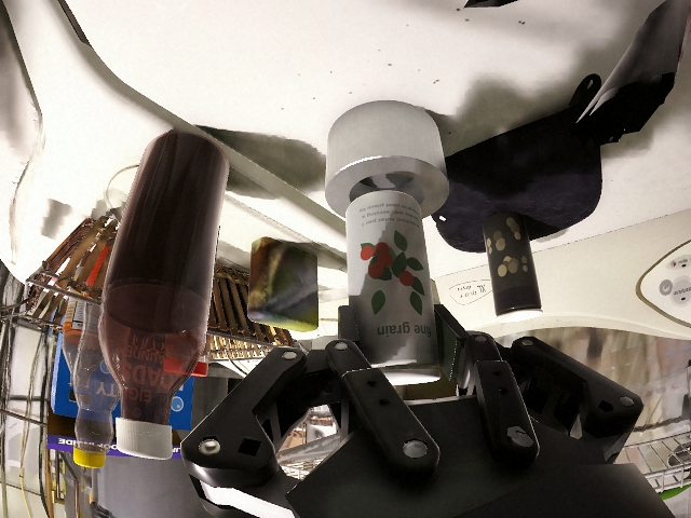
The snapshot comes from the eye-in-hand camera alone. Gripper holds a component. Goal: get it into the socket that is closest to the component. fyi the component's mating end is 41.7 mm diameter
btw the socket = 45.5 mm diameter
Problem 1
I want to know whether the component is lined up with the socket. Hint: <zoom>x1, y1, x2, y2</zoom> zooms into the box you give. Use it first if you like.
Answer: <zoom>180, 60, 550, 430</zoom>
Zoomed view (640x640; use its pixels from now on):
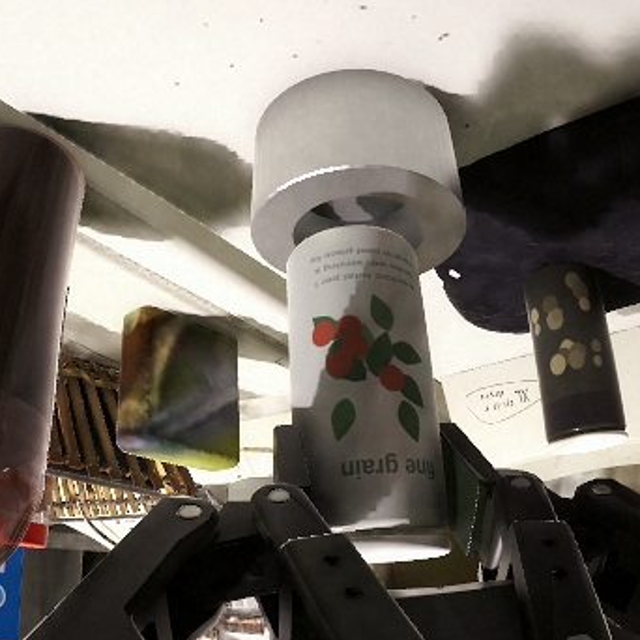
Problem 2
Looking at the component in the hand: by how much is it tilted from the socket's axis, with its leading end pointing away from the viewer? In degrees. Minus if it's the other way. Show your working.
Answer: Leading end at [351, 259]
50 mm back along its center line: [361, 410]
If it were straight, that would be at [357, 410]
The difference has a component of 0.4 px toward the viewer
At about 1.05 px/mm, that's 0.4 / 1.05 = 0.4 mm
Its back end leans asin(0.4 / 50) = 0° that way
Answer: 0
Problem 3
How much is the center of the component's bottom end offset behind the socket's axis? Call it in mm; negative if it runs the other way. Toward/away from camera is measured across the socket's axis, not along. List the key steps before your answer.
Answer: Leading end at [351, 259], socket at [359, 236]
Gap along the axis ≈ 14.2 mm
Pushed straight in, it lands at [349, 223]
Its miss has a component of 13.5 px toward the viewer
Scale that way ≈ 1.68 px/mm
Offset = 13.5 / 1.68 = 8.0 mm
Answer: -8.0
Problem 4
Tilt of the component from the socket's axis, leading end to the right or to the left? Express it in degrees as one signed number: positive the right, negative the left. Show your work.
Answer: Leading end at [351, 259]
50 mm back along its center line: [361, 410]
If it were straight, that would be at [357, 410]
The difference has a component of 3.8 px to the right
At about 3.52 px/mm, that's 3.8 / 3.52 = 1.1 mm
Its back end leans asin(1.1 / 50) = 1° that way, so its leading end points to the left
Answer: -1
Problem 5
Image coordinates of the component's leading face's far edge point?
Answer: [353, 290]
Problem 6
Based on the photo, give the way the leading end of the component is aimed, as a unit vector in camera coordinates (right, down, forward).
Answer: [-0.01, -0.91, 0.41]
